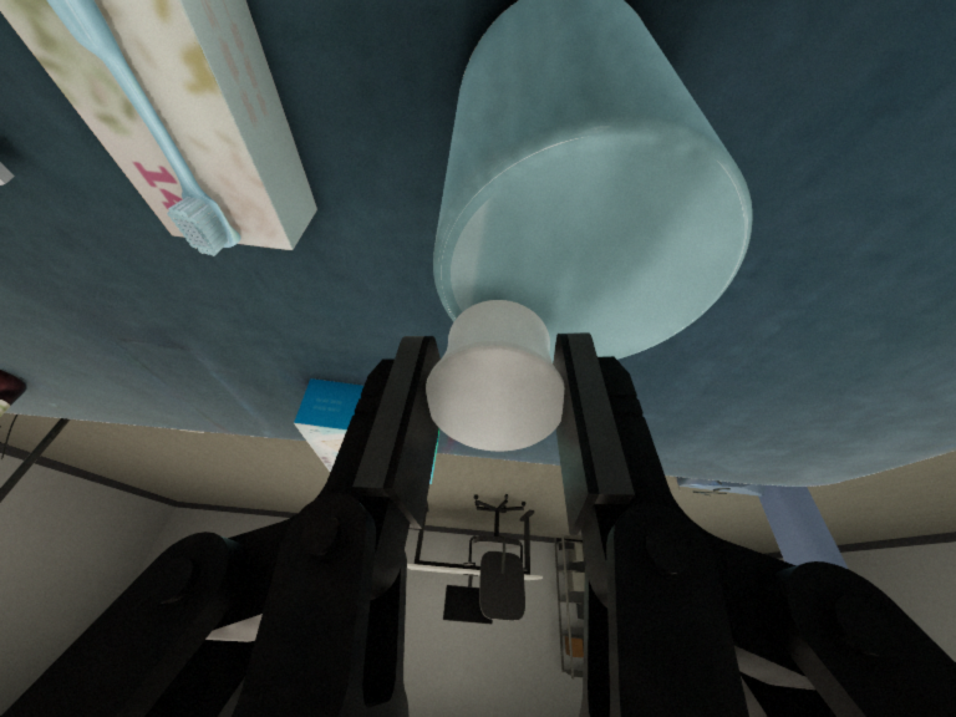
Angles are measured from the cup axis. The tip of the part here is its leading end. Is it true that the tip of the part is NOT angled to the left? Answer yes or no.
no

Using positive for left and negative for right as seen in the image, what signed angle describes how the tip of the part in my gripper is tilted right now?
2°

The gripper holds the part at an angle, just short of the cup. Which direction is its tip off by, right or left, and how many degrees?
Left, 2 degrees

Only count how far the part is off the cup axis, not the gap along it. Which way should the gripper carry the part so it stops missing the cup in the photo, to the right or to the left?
It should carry it to the right.

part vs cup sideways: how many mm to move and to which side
20.4 mm, right

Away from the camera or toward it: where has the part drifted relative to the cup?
Away from it

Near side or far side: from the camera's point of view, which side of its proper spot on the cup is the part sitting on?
Far side

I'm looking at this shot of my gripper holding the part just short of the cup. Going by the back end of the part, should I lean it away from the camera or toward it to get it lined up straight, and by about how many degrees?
Away from the camera, 18°

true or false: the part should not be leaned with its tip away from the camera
true

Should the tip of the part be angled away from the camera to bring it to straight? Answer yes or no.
no
